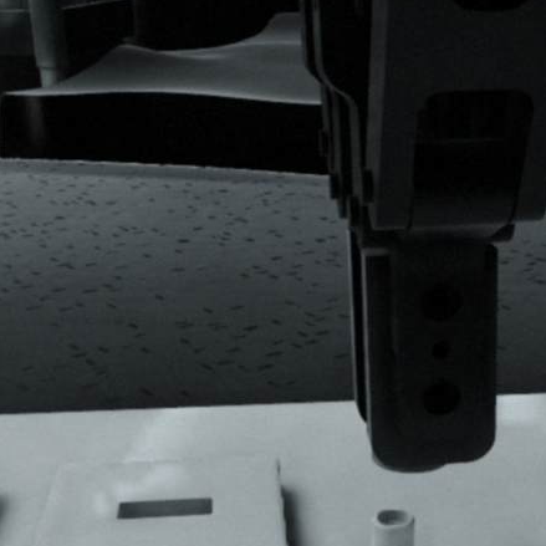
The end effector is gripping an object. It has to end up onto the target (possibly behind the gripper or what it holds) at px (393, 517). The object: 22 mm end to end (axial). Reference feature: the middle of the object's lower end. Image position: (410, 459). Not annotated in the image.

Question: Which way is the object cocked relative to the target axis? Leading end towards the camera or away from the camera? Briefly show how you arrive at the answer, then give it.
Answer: If it were straight, the object would be seen about 65° from end-on
It's seen about 69° from end-on
Its upper end leans 69 - 65 = 4° away from the camera, so its leading end points towards the camera
Final answer: Towards
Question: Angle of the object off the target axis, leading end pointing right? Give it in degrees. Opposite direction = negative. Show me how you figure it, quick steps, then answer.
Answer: Leading end at (410, 459)
10 mm back along its center line: (411, 408)
If it were straight, that would be at (412, 410)
The difference has a component of 0.8 px left
At about 5.42 px/mm, that's 0.8 / 5.42 = 0.1 mm
Its upper end leans asin(0.1 / 10) = 1° that way, so its leading end points right
Final answer: 1
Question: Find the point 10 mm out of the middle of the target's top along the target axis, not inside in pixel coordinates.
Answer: (394, 471)
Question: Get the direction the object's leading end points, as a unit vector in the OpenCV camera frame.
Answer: [-0.01, 0.93, 0.37]
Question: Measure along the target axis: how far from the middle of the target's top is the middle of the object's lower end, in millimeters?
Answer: 12.6 mm
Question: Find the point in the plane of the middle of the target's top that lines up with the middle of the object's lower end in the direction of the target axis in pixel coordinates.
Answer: (409, 518)
